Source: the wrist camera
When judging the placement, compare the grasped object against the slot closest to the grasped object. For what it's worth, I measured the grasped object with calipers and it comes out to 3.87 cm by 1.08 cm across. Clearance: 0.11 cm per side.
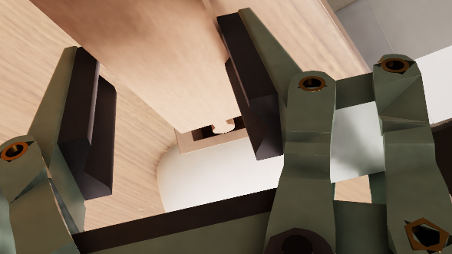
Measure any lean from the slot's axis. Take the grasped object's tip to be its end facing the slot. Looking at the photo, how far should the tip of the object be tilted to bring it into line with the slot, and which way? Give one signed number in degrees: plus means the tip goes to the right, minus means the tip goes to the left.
-3°
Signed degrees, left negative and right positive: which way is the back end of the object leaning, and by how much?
-3°
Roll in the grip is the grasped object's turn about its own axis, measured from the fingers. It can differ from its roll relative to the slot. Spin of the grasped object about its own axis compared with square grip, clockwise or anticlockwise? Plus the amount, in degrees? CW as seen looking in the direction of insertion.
0°
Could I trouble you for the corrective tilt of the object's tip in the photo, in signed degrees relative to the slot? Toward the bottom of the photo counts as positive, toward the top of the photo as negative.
-18°
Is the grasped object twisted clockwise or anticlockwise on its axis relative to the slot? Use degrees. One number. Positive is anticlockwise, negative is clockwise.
2
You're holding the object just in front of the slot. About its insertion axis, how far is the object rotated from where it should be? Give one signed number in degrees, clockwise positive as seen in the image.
-2°
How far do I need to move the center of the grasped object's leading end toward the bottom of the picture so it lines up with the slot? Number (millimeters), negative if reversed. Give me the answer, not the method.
-1.5
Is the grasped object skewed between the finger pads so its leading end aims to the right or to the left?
Right
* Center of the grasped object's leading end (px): [224, 122]
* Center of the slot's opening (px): [226, 120]
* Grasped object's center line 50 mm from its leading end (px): [196, 87]
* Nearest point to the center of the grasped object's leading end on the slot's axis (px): [225, 120]
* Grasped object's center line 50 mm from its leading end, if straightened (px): [201, 124]
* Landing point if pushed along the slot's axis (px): [225, 122]
